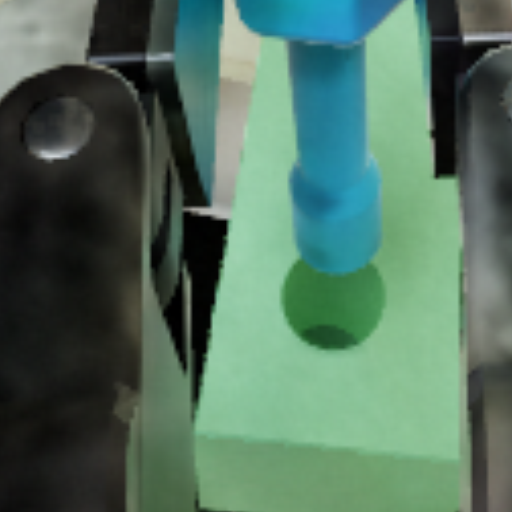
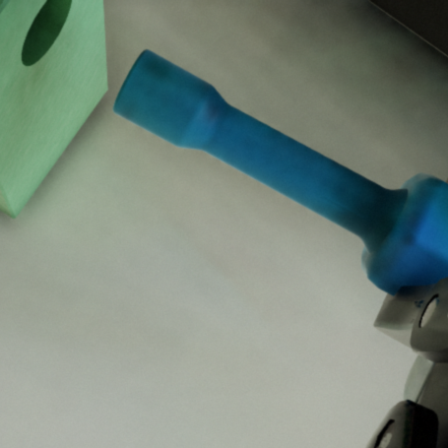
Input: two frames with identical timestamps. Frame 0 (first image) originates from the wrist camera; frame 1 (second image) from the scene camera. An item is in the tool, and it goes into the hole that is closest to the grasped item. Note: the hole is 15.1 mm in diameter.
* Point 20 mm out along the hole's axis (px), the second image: [145, 88]
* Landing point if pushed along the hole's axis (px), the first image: [332, 284]
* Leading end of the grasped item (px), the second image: [128, 79]
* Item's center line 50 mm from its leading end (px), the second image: [383, 221]
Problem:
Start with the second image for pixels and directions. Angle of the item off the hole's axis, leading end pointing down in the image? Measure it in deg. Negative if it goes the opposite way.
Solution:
3
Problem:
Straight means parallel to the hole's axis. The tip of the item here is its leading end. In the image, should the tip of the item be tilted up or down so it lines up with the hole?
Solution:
up
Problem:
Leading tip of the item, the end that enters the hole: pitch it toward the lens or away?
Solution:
Away
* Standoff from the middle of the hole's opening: 16 mm
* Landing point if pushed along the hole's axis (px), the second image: [48, 30]
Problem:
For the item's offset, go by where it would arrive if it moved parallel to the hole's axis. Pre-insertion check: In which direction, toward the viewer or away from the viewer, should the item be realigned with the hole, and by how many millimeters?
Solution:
Toward the viewer, 2 mm
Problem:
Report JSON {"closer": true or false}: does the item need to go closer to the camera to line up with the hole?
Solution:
{"closer": true}
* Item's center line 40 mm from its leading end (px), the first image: [328, 42]
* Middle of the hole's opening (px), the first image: [333, 296]
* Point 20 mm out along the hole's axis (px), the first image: [340, 233]
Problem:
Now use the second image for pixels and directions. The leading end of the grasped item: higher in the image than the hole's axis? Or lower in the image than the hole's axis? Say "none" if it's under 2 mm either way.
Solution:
none
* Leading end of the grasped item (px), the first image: [338, 233]
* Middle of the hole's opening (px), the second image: [47, 27]
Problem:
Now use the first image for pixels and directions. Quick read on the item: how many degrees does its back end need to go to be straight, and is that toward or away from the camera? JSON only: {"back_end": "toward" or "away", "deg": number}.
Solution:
{"back_end": "toward", "deg": 6}
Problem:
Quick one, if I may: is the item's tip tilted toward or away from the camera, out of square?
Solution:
Toward
